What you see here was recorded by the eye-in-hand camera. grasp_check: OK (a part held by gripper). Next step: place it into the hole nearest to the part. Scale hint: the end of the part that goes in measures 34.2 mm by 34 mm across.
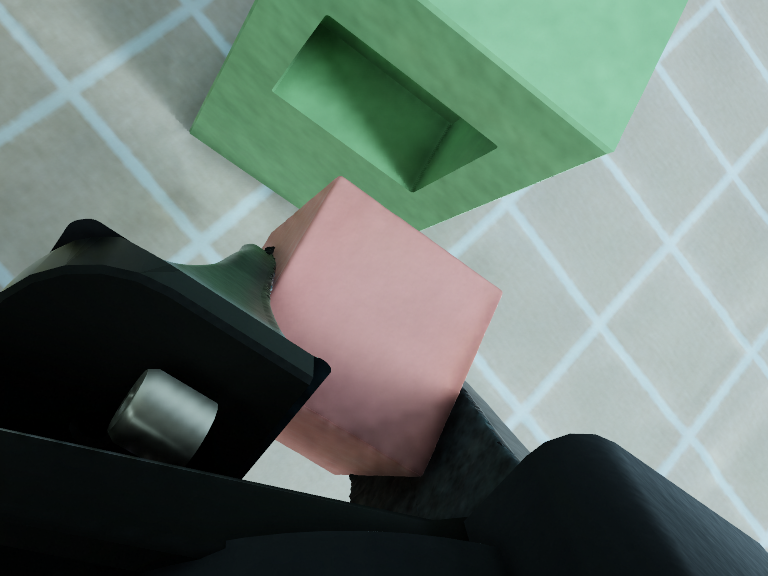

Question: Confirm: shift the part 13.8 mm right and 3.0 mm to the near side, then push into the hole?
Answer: Not yet. That move goes the wrong way. Swing the part's rear end 6 deg to the far side, pivoting on its leading end. Shift the part 13.8 mm left and 3.0 mm to the near side. Then guide it straight in.
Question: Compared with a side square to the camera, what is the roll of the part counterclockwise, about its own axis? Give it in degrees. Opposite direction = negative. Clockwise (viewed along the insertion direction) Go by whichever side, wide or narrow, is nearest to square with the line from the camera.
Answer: -16
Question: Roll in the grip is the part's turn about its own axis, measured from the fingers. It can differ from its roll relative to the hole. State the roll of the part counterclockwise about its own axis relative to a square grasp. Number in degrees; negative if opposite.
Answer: 1
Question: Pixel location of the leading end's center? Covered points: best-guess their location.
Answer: [380, 258]
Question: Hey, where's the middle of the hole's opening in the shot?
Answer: [375, 116]
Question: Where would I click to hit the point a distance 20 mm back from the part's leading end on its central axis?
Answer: [330, 352]
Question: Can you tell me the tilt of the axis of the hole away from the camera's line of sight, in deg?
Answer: 63
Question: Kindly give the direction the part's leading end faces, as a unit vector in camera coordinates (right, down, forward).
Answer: [0.43, -0.82, 0.39]
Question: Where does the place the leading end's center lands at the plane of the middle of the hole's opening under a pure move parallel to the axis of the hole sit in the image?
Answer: [435, 161]
